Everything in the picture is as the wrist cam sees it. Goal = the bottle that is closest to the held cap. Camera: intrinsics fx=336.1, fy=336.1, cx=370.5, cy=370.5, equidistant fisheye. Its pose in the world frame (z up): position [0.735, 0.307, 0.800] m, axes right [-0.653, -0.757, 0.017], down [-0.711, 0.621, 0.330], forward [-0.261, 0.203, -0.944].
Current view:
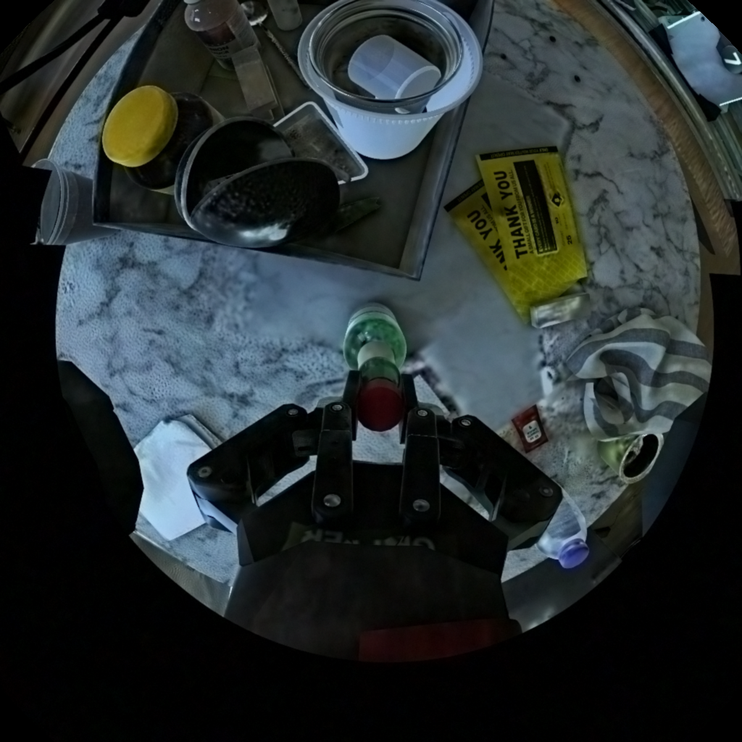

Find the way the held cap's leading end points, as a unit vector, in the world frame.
[-0.09, 0.00, -1.00]
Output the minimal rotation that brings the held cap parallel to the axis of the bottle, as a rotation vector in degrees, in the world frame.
[0, -5, 0]
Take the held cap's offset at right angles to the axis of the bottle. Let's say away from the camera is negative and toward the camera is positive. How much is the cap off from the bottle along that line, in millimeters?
-3 mm
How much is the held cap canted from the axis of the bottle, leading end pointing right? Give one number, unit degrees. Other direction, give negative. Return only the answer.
3
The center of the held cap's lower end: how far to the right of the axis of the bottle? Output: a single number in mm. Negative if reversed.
-1
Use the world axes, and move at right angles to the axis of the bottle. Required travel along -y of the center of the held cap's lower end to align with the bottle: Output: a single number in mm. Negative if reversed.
2
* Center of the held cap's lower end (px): (379, 399)
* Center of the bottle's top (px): (380, 392)
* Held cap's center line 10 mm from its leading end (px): (379, 406)
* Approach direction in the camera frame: [-0.02, -0.33, 0.94]
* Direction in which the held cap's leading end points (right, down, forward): [0.04, -0.26, 0.96]
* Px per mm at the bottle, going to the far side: 1.8
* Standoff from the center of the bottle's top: 2 mm
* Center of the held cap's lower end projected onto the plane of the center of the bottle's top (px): (379, 398)
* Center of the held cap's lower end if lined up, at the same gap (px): (380, 393)
